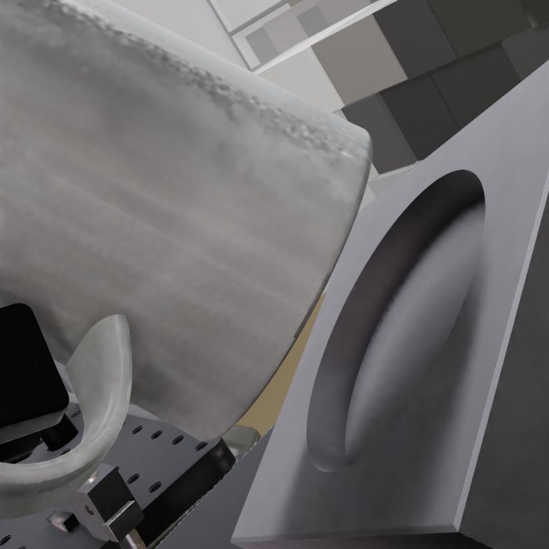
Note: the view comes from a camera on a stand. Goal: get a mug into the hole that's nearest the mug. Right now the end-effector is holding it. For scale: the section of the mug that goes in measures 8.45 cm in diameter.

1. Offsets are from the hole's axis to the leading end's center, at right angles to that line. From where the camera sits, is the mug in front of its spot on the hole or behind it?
in front
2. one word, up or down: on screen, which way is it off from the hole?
down
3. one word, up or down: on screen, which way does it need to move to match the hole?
up
